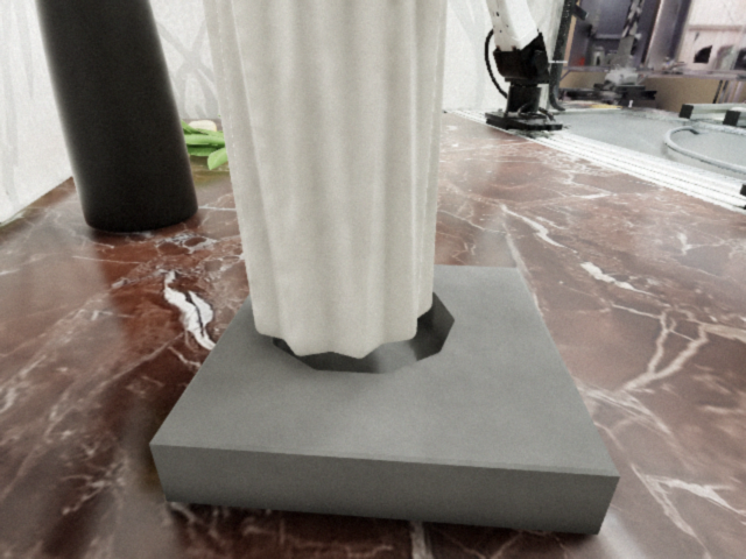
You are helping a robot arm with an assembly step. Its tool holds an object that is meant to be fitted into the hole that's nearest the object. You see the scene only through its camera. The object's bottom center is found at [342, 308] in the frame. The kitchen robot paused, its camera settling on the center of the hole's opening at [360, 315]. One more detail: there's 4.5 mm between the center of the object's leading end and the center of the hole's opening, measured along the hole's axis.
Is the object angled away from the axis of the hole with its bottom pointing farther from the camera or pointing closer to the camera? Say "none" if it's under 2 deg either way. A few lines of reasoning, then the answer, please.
If it were straight, the object would be seen about 59° from end-on
It's seen about 58° from end-on
Its back end leans 59 - 58 = 1° closer to the camera, so its bottom points farther from the camera
Answer: none
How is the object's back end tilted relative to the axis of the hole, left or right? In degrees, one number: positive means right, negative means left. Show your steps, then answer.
Bottom at [342, 308]
50 mm back along its center line: [337, 206]
If it were straight, that would be at [340, 206]
The difference has a component of 2.2 px left
At about 2.39 px/mm, that's 2.2 / 2.39 = 0.9 mm
Its back end leans asin(0.9 / 50) = 1° that way, so its bottom points right
Answer: -1
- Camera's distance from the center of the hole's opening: 21.5 cm
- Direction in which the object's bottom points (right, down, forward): [0.01, 0.88, 0.47]
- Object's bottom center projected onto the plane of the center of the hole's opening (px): [342, 316]
